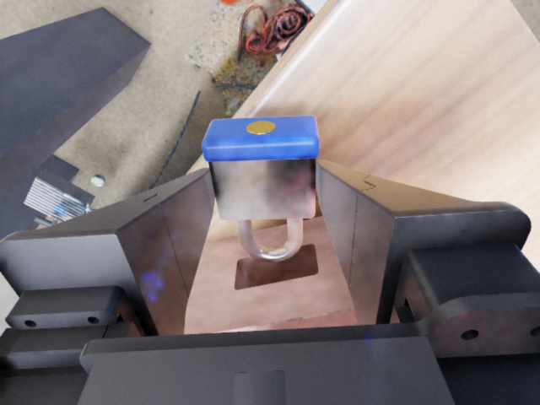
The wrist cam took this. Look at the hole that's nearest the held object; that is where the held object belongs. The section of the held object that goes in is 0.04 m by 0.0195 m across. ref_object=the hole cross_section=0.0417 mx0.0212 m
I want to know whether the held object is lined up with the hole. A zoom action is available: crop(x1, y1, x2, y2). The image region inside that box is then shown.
crop(130, 60, 390, 320)
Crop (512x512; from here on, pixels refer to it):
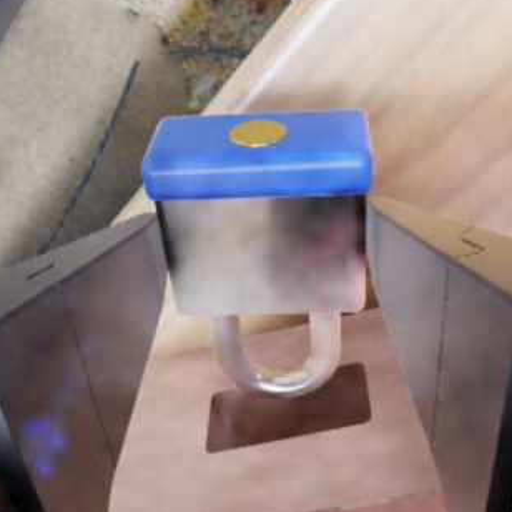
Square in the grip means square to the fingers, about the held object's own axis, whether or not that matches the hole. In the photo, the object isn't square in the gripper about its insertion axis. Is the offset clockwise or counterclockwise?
Clockwise
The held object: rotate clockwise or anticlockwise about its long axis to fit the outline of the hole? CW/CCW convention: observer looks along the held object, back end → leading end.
anticlockwise
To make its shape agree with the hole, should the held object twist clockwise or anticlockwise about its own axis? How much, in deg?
anticlockwise, 3°
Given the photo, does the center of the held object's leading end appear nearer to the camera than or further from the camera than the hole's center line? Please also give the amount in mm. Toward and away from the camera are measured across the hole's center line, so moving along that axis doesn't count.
further, 0.6 mm
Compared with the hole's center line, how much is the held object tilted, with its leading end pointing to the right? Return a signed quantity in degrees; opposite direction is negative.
-12
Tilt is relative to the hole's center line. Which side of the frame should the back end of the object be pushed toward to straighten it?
Left
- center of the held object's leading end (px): (281, 394)
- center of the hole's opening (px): (286, 406)
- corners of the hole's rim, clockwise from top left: (211, 393), (363, 361), (372, 421), (204, 454)
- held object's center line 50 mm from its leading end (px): (266, 225)
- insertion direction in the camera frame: [0.28, 0.79, 0.55]
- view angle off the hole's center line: 47°
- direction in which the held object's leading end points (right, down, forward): [0.07, 0.79, 0.61]
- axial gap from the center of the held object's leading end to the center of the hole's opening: 4.0 mm
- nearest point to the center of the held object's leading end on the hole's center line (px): (282, 395)
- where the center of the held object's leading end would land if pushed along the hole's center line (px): (285, 405)
